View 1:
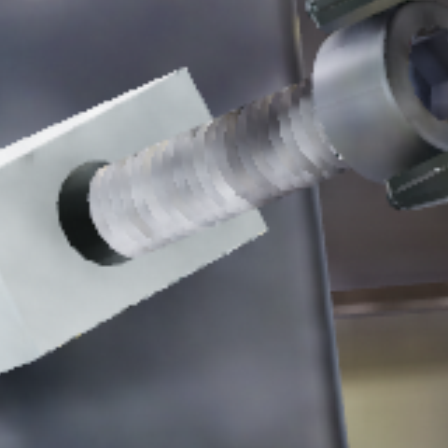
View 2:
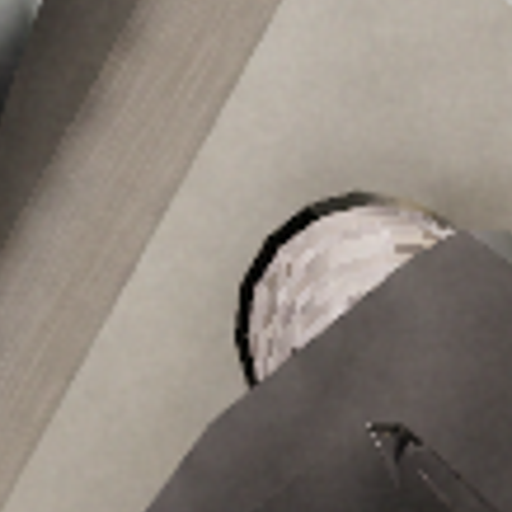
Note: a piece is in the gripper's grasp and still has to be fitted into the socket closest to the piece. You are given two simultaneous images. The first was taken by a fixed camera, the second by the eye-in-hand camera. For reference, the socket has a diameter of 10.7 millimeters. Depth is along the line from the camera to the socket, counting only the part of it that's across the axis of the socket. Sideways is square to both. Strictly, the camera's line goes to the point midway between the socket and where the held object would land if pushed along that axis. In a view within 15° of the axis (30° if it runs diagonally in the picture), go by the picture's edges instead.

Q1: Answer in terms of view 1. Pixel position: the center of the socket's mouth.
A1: x=104, y=213
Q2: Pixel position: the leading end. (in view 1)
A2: x=118, y=213
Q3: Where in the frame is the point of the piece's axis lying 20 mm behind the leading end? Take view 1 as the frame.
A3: x=257, y=154
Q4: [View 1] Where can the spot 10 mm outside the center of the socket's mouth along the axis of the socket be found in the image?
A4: x=155, y=191
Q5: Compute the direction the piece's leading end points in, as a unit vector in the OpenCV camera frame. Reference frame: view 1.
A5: [-0.64, 0.27, 0.72]
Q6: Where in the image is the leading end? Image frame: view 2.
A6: x=371, y=322
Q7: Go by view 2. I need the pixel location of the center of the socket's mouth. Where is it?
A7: x=367, y=326
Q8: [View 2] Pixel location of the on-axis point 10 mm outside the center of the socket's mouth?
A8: x=432, y=342
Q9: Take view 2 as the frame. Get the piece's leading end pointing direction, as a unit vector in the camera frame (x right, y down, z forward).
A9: [-0.12, -0.29, 0.95]
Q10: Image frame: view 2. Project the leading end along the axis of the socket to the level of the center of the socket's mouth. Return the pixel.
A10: x=357, y=318
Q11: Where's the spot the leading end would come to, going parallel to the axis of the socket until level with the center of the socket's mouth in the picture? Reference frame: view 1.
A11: x=106, y=218
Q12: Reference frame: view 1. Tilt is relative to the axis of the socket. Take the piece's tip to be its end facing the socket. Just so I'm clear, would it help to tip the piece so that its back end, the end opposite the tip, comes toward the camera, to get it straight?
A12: Yes
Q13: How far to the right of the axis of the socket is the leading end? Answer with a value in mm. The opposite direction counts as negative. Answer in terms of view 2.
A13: -0.4
